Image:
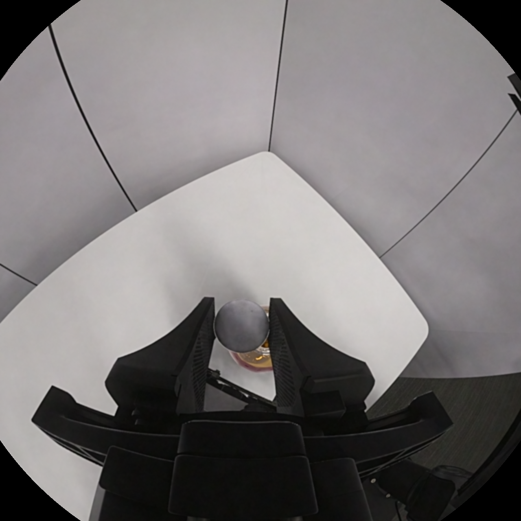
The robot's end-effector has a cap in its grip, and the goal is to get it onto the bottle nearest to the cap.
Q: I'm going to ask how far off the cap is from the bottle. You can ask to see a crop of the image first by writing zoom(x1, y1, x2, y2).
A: zoom(150, 250, 300, 400)
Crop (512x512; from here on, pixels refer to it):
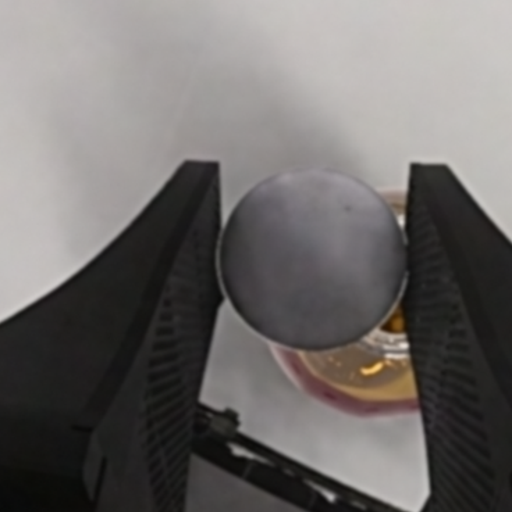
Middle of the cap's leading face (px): (314, 265)
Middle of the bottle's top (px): (403, 277)
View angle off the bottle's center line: 8 degrees
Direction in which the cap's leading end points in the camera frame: [-0.05, 0.41, 0.91]
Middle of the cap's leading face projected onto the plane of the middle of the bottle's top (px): (315, 274)
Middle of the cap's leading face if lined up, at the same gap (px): (411, 269)
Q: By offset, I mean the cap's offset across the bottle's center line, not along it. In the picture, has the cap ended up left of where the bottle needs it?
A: Yes
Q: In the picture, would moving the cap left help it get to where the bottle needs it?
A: No
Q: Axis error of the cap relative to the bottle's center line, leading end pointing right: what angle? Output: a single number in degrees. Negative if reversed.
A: 0
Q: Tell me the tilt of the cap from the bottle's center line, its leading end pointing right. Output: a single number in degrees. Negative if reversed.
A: 0
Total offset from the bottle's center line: 16.7 mm
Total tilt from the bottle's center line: 0 degrees
